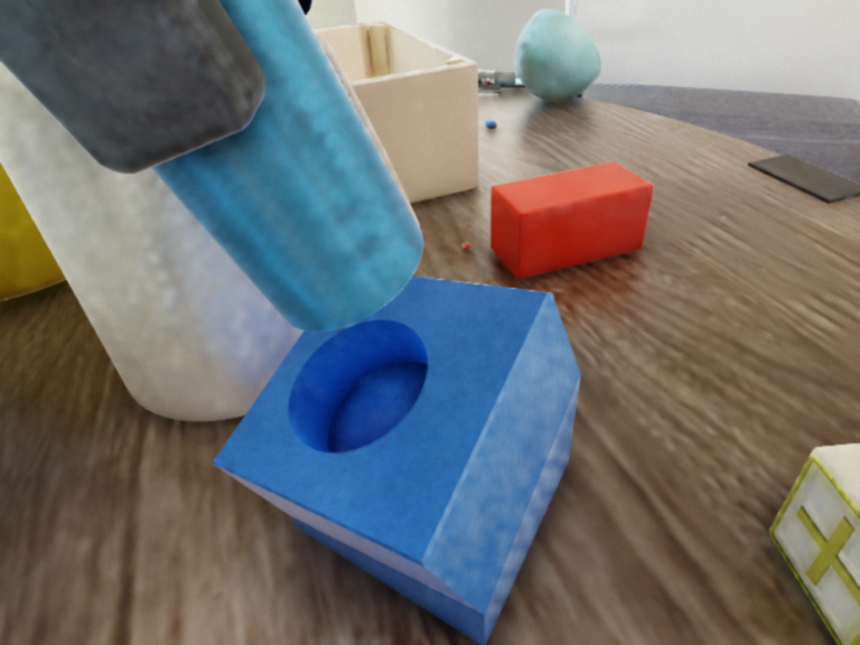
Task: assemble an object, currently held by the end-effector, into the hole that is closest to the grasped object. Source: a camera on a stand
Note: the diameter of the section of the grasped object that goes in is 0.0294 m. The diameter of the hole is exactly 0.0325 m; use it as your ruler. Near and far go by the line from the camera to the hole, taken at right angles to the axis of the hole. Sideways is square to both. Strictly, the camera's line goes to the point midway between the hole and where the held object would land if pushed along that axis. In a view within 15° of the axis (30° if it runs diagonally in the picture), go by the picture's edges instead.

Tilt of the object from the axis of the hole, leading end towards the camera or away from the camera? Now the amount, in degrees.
2 degrees towards
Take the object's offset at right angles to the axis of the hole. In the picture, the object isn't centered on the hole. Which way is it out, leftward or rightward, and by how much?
Rightward, 12.6 mm
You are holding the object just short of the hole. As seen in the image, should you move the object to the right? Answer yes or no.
No
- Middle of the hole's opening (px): (355, 381)
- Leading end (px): (351, 271)
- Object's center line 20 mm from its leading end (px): (290, 183)
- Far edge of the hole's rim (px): (327, 340)
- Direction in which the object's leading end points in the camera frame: [0.39, 0.63, 0.67]
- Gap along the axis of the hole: 23.0 mm
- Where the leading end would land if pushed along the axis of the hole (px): (403, 344)
